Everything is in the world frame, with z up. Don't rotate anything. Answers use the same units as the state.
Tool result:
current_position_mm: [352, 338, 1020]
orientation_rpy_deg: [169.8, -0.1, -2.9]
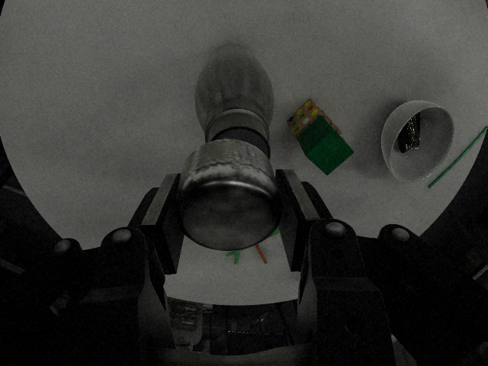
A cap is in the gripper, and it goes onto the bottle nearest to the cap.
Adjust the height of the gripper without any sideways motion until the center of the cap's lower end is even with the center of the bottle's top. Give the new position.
[352, 338, 1001]
